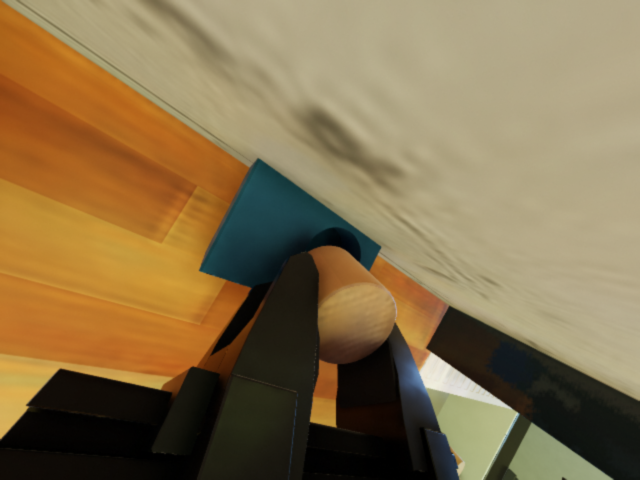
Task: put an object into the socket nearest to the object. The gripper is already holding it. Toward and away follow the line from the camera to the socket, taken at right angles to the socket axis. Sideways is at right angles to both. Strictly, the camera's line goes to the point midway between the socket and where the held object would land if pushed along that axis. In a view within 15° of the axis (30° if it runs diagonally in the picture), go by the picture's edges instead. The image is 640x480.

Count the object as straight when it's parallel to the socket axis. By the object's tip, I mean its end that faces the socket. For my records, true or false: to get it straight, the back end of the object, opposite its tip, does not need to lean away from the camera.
False

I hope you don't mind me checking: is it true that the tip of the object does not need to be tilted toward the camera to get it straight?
No

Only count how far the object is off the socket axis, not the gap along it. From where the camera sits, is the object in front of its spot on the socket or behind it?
in front

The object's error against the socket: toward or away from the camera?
Toward

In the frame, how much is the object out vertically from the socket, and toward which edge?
8 mm, toward the bottom edge

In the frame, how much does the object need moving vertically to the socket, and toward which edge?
8 mm, toward the top edge

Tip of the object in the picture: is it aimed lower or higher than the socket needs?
higher

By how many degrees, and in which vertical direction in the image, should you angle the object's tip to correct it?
10° down

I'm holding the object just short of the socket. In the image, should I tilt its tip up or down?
Down
